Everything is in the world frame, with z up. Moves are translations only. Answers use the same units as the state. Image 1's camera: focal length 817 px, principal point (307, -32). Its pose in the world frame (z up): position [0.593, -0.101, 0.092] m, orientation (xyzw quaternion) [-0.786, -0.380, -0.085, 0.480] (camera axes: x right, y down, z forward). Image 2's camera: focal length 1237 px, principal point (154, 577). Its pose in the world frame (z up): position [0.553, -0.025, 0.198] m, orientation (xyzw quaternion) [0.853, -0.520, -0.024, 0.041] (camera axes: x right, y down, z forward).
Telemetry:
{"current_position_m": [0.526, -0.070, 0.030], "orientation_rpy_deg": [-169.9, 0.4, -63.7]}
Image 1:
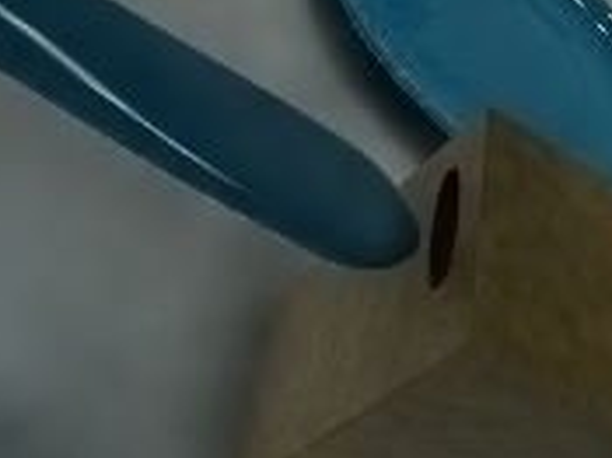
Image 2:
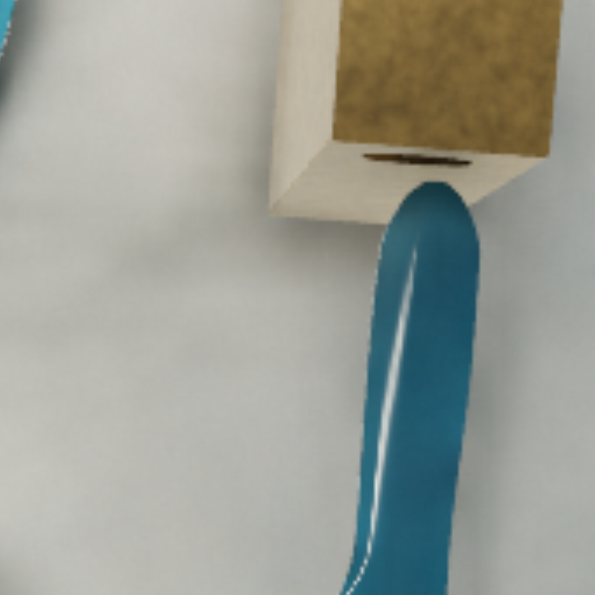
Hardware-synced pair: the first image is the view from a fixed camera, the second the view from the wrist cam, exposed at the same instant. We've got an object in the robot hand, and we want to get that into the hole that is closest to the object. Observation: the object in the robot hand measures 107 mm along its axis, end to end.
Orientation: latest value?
[-169.9, 0.4, -63.7]

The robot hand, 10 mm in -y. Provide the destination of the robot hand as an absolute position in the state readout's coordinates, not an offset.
[0.526, -0.080, 0.030]
